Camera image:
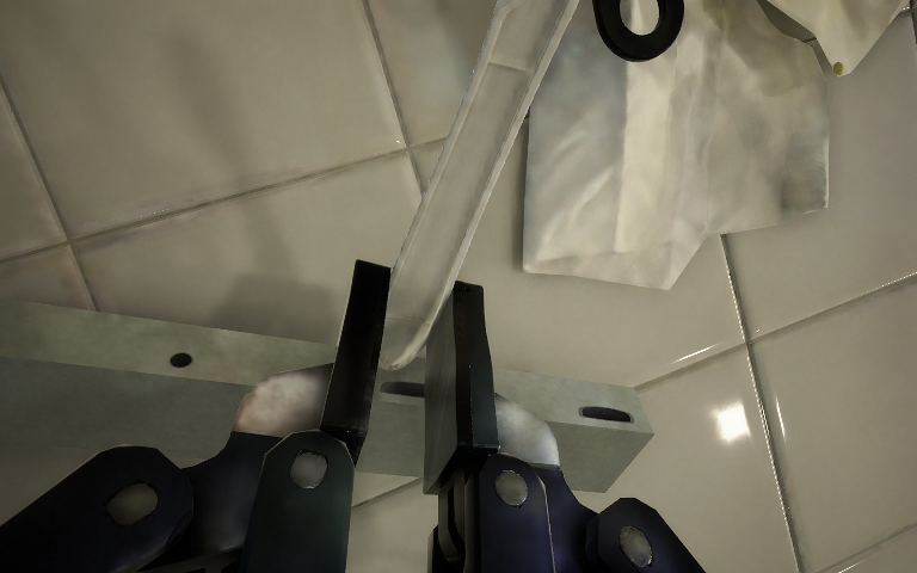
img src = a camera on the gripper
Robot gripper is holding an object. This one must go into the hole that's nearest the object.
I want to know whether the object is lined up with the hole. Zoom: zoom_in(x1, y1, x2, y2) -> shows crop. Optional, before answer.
zoom_in(210, 190, 490, 470)
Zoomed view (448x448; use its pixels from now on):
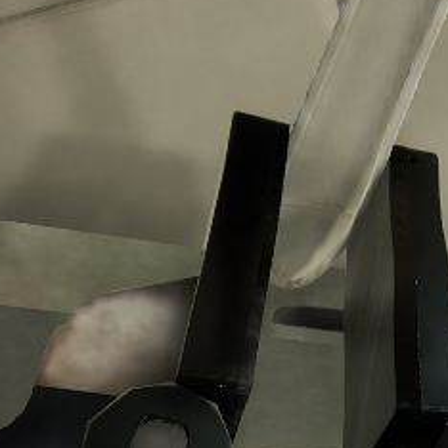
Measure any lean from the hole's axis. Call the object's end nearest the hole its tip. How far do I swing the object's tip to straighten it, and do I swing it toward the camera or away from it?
14°, toward the camera
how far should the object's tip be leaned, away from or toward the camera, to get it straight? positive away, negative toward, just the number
-14°
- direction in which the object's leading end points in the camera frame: [-0.29, 0.59, 0.76]
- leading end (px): [286, 283]
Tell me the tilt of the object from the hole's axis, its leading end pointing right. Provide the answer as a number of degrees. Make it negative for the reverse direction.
-3
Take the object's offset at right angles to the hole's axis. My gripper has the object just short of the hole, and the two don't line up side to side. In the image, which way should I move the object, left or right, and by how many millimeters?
Right, 8 mm
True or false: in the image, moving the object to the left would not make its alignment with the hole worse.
False
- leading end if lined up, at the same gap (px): [331, 307]
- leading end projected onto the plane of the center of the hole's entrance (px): [283, 295]
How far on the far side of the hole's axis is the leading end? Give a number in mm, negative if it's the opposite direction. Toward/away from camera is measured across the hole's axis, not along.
2
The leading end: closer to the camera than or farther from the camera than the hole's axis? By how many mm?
farther, 2 mm
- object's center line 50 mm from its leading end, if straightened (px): [369, 5]
